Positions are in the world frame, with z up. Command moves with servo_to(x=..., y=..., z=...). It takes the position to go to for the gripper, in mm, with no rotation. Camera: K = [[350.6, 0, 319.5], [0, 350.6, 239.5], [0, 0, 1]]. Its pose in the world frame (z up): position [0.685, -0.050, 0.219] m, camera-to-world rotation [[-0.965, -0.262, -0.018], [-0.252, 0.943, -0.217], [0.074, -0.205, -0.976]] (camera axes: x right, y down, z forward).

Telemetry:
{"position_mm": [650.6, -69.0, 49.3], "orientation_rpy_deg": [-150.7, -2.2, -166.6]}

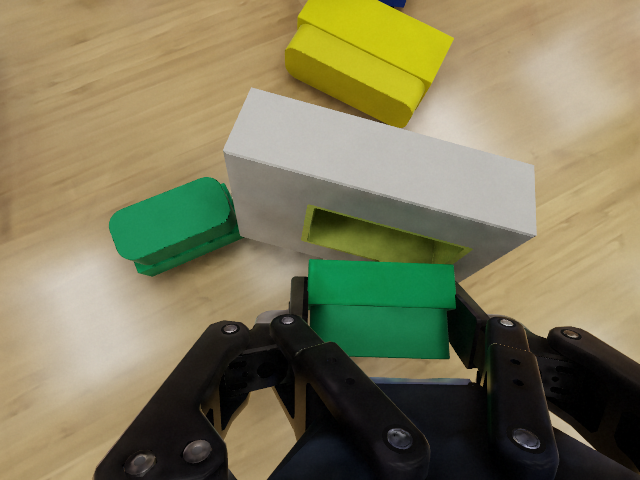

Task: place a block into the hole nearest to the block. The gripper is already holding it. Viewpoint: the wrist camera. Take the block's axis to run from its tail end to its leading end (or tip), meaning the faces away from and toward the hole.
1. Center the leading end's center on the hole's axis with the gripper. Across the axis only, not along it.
servo_to(x=651.9, y=-69.8, z=52.9)
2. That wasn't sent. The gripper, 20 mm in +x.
servo_to(x=670.6, y=-69.0, z=49.3)
